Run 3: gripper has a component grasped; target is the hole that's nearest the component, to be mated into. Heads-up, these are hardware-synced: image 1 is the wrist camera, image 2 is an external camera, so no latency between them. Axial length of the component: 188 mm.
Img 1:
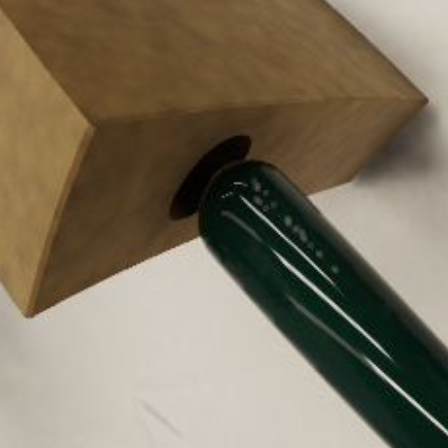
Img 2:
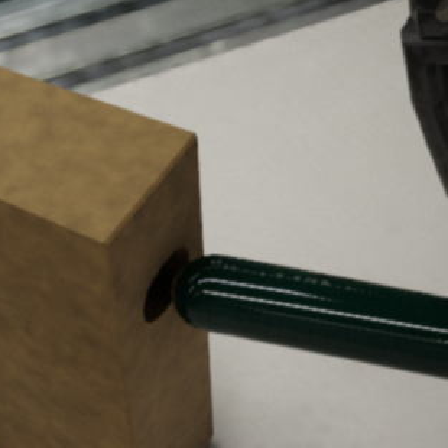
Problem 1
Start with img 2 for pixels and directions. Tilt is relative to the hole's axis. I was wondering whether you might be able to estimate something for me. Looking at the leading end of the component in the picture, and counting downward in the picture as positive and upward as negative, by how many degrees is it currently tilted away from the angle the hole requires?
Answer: +12°
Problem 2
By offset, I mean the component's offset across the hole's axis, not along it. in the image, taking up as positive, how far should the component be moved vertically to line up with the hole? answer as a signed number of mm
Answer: -1 mm
